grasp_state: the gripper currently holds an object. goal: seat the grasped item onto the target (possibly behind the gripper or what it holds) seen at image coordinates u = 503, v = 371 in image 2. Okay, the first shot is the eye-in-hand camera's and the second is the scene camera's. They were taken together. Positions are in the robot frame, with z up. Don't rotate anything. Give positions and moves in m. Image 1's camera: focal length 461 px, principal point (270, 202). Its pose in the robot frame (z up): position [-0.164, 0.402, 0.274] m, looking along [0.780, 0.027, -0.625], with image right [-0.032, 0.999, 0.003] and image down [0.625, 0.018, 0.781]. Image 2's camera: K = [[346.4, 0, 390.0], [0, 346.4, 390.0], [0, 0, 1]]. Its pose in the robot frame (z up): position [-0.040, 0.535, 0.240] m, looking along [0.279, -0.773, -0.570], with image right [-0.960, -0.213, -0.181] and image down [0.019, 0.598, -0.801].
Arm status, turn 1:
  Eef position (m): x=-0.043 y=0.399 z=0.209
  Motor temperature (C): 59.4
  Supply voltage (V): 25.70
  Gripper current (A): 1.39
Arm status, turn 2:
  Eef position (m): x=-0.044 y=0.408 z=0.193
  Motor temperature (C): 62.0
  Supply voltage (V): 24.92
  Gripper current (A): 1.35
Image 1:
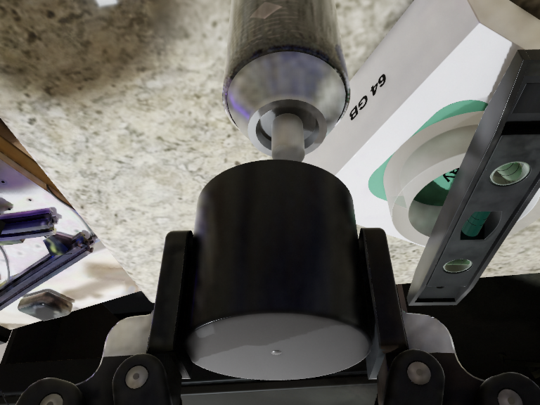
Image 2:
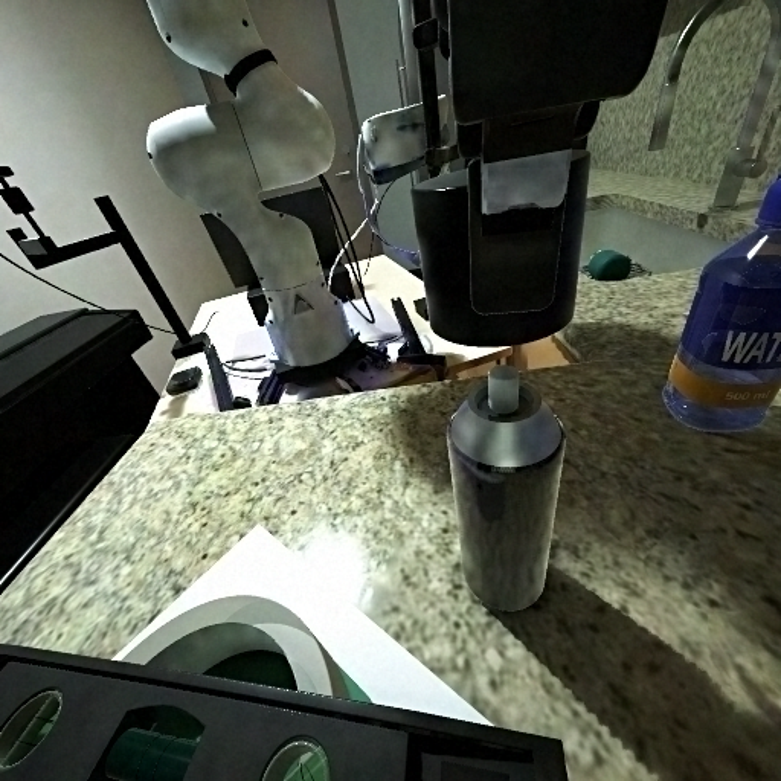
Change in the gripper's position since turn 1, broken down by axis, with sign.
x=-0.001 y=0.009 z=-0.016
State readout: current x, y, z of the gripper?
x=-0.044 y=0.408 z=0.193
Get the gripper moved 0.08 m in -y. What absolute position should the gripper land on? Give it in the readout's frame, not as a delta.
x=-0.044 y=0.328 z=0.193
